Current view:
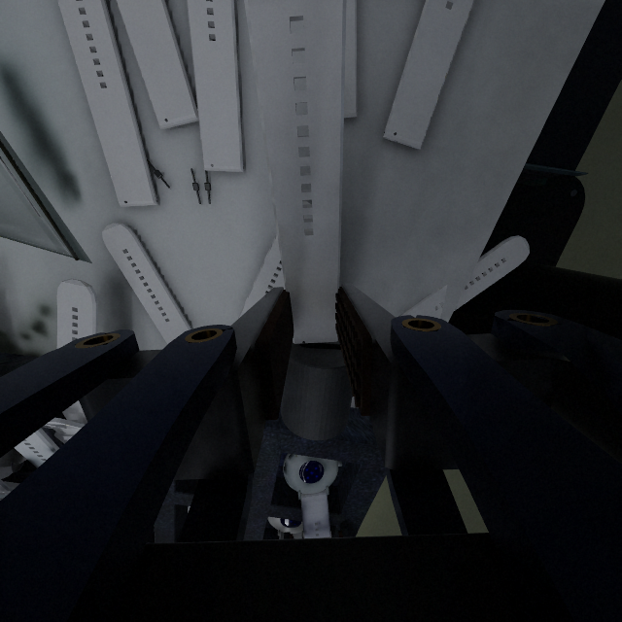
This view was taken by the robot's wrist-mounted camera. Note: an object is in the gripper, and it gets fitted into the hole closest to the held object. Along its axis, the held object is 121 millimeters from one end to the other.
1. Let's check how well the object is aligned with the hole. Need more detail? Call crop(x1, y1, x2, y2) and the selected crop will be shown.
crop(220, 170, 440, 390)
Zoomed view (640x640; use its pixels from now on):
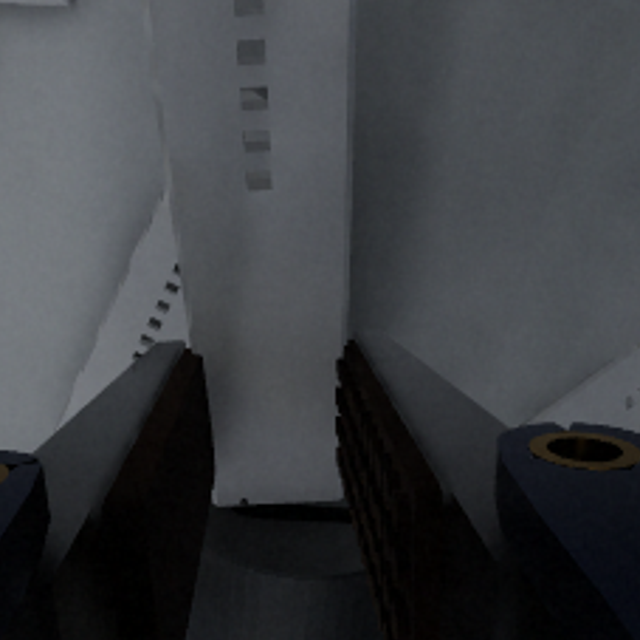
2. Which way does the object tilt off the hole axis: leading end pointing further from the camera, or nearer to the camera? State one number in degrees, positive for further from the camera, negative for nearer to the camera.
20.2
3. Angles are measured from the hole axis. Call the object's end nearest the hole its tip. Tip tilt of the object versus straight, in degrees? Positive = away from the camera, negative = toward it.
+20.2°
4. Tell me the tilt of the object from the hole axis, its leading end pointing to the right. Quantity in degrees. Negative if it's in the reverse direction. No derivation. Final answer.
5.9
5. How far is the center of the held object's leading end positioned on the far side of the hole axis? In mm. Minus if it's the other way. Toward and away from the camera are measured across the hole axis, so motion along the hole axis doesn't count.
-1.2
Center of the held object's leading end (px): [277, 499]
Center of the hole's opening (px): [297, 512]
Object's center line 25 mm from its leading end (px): [271, 381]
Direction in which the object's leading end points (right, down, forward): [0.05, 0.76, 0.65]
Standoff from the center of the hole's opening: 2.8 mm
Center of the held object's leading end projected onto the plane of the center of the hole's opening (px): [276, 513]
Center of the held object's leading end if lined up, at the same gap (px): [299, 498]
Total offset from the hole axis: 3.8 mm
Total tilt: 21.0°
